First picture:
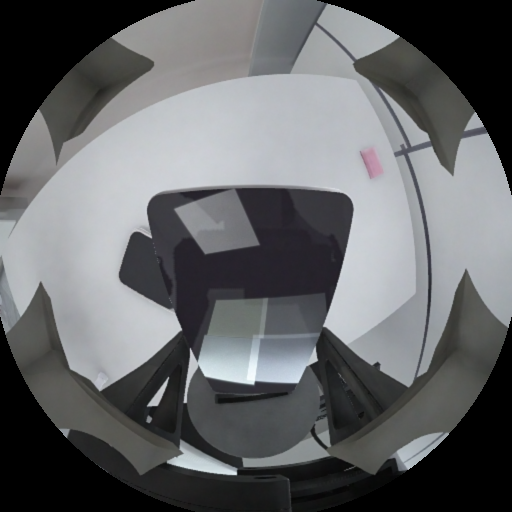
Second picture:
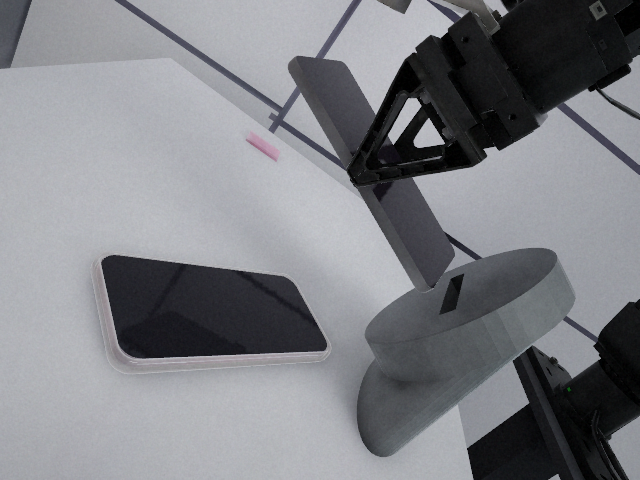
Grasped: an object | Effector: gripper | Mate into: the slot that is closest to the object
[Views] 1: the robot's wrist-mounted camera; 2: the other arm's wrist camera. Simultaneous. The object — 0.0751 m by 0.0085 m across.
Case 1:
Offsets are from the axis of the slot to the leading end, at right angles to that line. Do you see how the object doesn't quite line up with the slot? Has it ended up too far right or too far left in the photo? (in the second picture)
It's ended up too far left.
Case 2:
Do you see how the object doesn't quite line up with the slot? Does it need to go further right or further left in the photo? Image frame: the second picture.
It needs to go further right.
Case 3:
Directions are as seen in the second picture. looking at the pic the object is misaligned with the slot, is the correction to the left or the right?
to the right
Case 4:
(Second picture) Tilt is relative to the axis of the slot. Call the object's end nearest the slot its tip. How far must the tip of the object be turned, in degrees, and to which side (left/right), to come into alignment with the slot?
3 degrees, left
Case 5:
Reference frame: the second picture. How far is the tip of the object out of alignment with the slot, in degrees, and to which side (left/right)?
3 degrees, right
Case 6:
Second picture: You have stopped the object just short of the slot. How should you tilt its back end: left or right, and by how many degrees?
Right, 3°
